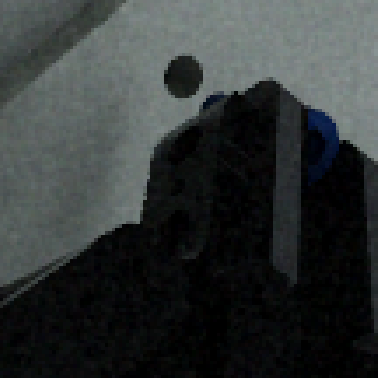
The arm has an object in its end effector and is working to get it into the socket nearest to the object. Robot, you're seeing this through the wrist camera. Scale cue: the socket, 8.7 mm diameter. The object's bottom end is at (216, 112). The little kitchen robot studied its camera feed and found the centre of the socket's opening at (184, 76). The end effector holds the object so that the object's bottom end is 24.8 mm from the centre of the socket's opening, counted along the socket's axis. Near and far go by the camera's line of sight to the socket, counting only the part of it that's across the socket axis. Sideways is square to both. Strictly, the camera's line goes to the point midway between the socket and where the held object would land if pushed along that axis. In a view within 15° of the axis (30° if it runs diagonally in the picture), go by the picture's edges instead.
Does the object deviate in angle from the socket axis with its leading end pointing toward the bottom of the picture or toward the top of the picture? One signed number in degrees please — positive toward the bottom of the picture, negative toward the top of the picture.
-5
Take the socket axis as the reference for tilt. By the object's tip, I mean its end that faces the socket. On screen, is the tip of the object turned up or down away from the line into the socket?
up
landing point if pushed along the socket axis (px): (144, 96)
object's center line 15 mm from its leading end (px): (265, 131)
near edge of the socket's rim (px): (166, 72)
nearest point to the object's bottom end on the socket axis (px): (258, 90)
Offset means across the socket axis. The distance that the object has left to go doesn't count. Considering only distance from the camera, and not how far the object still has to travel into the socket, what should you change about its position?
Move it farther from the camera
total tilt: 5 deg
